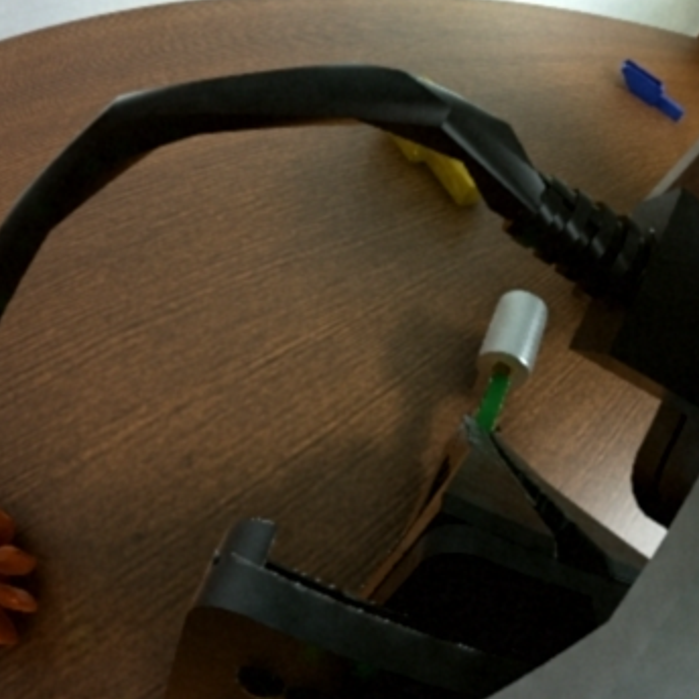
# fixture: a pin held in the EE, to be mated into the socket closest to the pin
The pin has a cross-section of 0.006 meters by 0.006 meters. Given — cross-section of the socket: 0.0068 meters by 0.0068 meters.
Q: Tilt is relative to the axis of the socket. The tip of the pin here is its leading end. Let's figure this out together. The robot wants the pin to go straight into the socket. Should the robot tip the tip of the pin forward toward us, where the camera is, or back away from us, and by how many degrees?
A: Back away from us, 5.1 degrees.
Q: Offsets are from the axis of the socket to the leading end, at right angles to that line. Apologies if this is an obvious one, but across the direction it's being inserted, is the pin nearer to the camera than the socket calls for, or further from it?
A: further
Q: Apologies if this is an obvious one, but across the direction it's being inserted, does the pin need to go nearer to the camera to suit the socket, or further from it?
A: nearer
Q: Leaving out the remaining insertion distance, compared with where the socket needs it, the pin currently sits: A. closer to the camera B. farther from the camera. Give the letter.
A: B
